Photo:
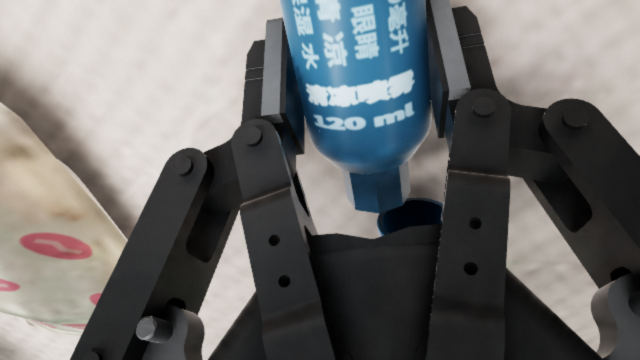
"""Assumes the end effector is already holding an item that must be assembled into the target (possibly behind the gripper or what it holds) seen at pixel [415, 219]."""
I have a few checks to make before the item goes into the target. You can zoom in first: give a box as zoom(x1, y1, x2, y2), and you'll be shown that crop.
zoom(190, 0, 510, 320)
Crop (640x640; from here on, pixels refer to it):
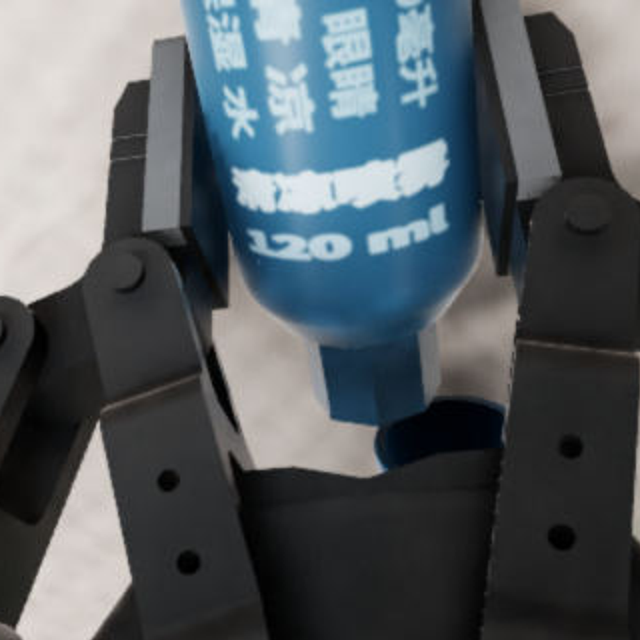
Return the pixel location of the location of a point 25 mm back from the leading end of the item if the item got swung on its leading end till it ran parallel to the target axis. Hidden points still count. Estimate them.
(363, 263)
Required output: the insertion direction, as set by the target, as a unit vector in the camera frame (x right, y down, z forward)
[0.16, 0.84, 0.52]
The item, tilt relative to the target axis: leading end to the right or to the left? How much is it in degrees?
Right, 1°
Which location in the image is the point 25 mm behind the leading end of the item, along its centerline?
(359, 263)
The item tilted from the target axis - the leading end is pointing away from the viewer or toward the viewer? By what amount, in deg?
0°
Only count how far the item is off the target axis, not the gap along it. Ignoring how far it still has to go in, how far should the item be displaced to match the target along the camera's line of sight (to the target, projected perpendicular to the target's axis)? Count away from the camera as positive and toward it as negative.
-1.3 mm
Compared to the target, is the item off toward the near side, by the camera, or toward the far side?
Toward the far side, 1.3 mm.
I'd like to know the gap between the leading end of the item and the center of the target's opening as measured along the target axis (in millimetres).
11.0 mm
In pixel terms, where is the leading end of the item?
(377, 389)
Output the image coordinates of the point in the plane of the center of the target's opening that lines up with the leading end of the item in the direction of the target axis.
(382, 438)
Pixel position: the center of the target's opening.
(451, 438)
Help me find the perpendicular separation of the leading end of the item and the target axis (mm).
12.5 mm
